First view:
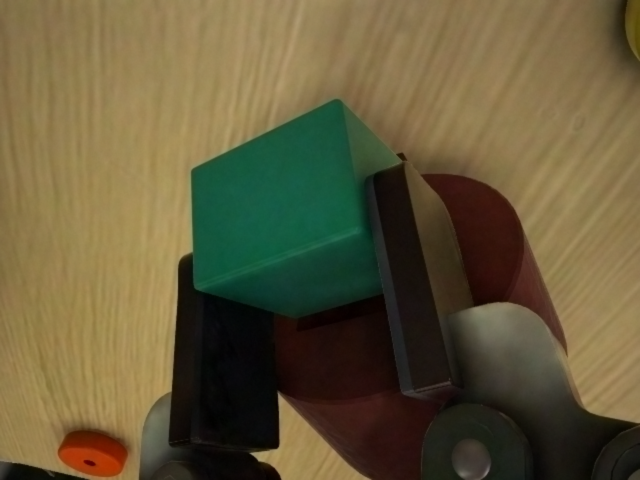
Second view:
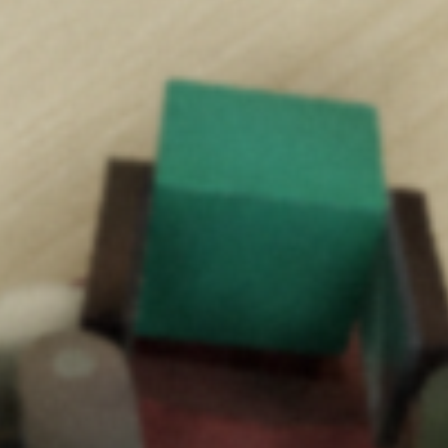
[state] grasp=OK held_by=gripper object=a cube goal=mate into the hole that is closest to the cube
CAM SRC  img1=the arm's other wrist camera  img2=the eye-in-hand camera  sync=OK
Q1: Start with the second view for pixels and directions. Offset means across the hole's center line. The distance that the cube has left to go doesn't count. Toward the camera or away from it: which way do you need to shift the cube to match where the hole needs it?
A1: Away

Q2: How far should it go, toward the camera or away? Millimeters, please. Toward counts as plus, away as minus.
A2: -1 mm

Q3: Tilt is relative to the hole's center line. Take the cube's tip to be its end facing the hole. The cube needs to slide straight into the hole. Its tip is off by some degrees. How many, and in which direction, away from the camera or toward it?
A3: 28 degrees, away from the camera.

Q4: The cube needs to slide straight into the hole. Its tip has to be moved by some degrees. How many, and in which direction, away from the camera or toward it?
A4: 28 degrees, toward the camera.
